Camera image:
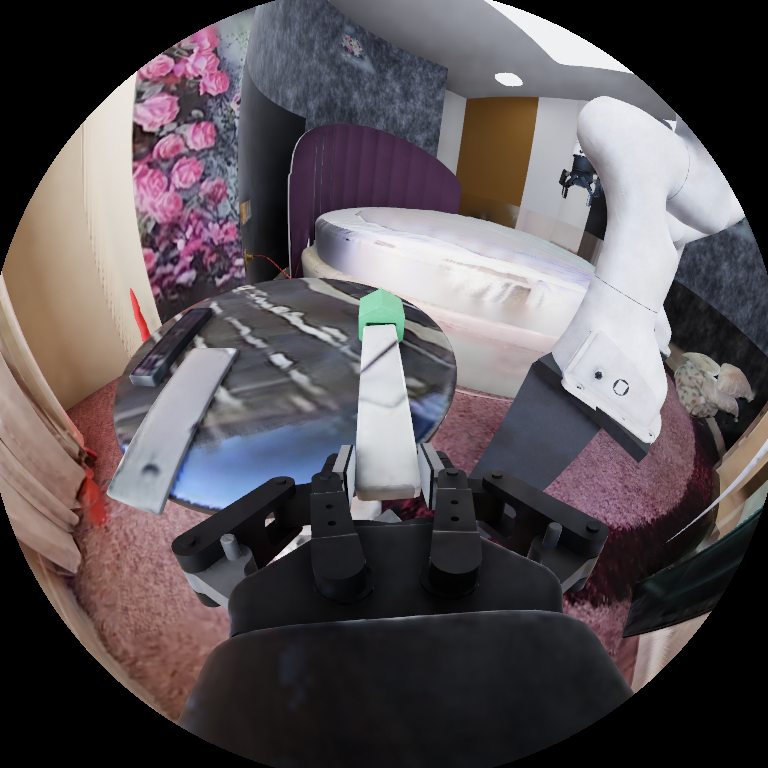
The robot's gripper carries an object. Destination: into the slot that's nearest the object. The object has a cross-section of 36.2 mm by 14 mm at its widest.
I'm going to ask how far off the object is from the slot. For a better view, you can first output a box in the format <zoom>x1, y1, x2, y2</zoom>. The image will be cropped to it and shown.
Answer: <zoom>310, 310, 430, 430</zoom>
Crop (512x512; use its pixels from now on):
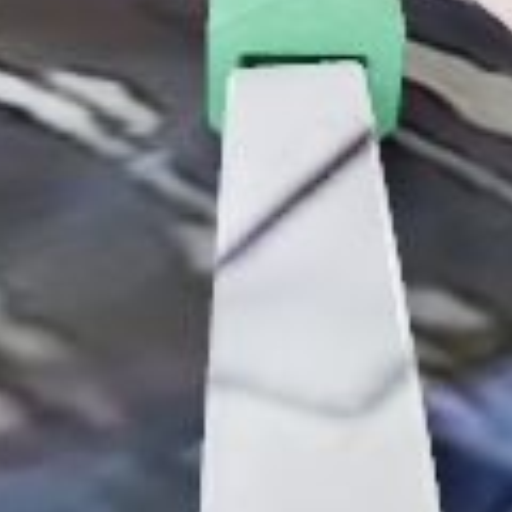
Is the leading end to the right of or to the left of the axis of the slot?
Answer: Left
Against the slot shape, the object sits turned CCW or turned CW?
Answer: CCW
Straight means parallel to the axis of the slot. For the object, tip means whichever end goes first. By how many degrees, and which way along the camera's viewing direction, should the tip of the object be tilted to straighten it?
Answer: 6° toward the camera
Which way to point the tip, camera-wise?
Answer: Toward the camera.
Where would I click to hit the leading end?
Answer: (296, 85)
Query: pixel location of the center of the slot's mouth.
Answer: (305, 78)
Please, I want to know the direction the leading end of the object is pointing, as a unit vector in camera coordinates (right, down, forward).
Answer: [-0.04, -0.58, 0.82]
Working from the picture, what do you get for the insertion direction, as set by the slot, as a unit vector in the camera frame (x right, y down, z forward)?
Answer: [-0.04, -0.66, 0.75]
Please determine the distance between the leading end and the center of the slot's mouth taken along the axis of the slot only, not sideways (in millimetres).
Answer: 3.6 mm
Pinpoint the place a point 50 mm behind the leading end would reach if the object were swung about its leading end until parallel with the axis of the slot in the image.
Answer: (302, 192)
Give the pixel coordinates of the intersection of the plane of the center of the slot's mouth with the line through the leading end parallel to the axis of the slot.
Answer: (296, 78)
